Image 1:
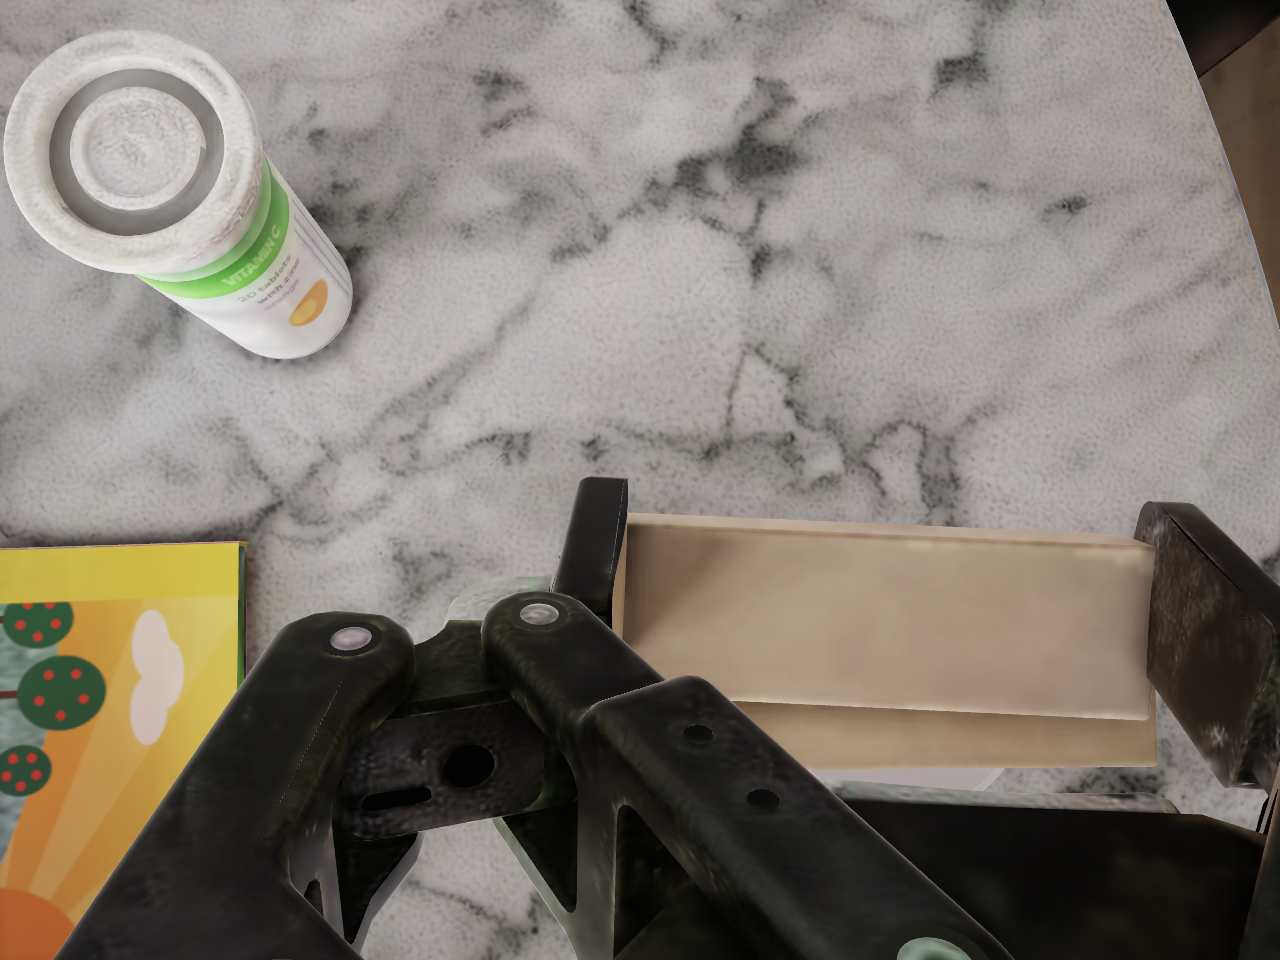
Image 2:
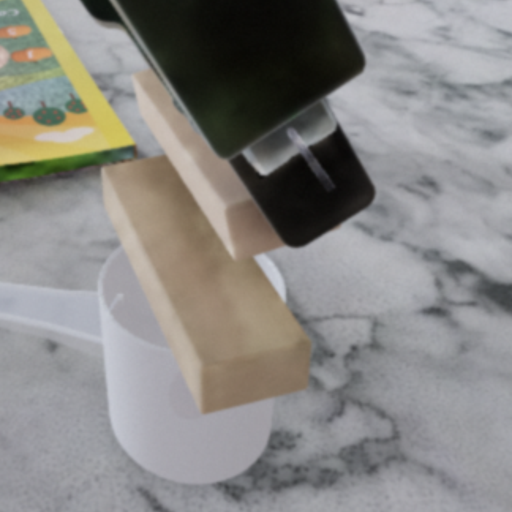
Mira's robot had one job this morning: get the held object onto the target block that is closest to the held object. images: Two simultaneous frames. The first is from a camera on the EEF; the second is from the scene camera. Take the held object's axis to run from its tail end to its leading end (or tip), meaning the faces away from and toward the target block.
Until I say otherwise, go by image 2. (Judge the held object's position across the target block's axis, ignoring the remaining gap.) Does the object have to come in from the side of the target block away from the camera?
Yes

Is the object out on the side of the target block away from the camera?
Yes

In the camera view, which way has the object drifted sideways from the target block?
To the right

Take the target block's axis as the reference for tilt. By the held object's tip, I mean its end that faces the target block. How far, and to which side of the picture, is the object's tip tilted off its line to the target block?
11° to the right

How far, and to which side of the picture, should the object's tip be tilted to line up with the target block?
11° to the left

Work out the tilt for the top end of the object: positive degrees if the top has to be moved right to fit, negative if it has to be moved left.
+11°

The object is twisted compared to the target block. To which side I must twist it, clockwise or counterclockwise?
Counterclockwise
